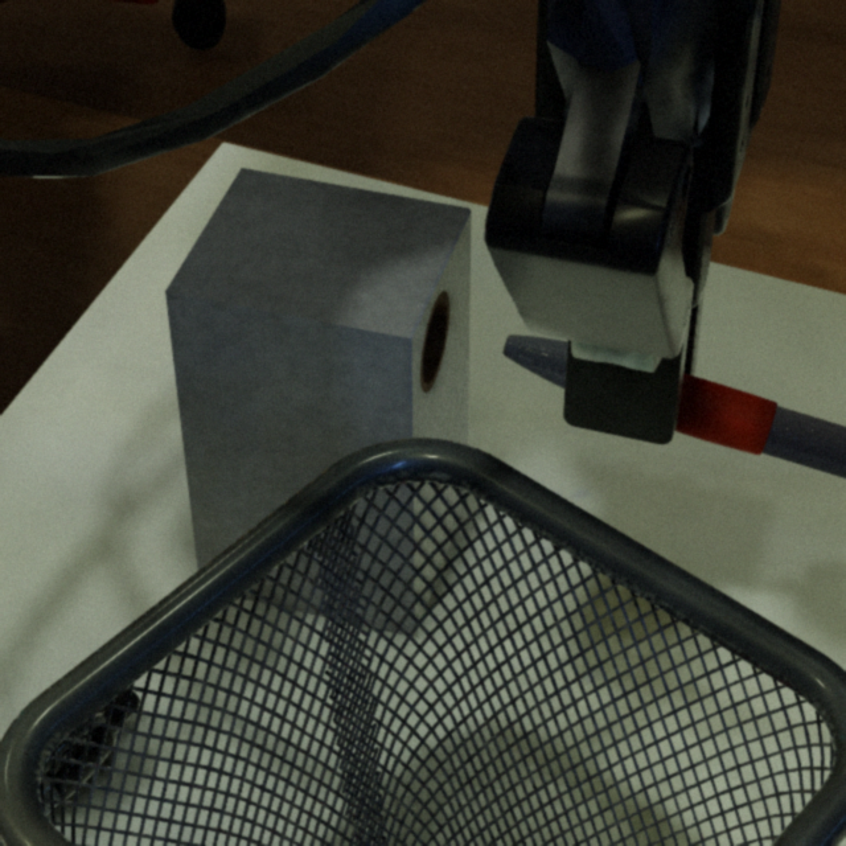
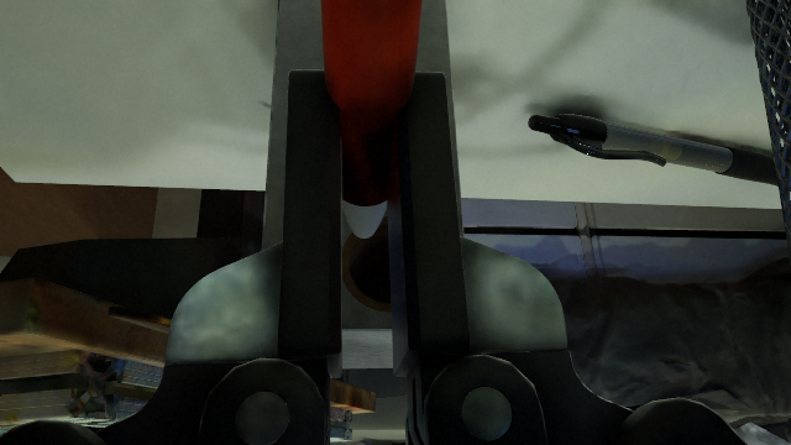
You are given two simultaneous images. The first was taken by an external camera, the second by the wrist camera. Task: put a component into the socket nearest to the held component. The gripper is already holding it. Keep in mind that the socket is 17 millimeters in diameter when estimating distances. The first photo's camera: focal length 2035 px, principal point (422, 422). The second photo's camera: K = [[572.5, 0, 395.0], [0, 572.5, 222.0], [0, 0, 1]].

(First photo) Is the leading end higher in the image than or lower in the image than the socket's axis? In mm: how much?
2.2 mm higher

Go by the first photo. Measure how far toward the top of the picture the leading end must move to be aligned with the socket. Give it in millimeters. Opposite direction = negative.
-2.2

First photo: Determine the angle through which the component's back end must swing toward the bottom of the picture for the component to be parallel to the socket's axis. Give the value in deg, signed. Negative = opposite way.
-7

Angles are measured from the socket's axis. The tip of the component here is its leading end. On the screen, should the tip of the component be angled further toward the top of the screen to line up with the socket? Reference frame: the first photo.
No

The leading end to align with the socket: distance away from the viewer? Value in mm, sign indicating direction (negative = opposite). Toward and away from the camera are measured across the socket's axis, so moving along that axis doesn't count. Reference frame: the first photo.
-5.6

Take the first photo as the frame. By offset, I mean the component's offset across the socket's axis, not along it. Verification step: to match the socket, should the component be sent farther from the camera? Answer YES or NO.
NO

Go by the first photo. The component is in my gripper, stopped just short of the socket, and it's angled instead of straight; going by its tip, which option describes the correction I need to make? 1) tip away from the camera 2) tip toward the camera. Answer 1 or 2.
1

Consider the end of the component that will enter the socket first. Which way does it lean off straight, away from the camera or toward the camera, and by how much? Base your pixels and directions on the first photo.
Toward the camera, 6°
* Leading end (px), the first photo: (505, 344)
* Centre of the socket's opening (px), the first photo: (435, 342)
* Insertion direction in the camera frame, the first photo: [-0.96, -0.19, 0.21]
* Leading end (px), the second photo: (363, 229)
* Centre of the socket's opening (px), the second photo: (390, 262)
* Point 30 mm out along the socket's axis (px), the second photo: (401, 201)
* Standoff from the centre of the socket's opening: 12.9 mm
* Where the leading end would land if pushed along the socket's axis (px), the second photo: (362, 253)
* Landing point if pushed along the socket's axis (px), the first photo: (443, 332)

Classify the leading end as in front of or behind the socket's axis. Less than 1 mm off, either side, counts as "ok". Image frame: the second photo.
Behind

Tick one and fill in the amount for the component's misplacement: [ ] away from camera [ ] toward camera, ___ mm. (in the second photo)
Away from camera, 1.5 mm

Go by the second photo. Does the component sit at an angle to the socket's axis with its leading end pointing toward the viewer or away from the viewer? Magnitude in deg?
9 deg toward

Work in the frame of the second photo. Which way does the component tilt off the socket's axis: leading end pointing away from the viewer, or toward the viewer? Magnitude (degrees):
9 deg toward
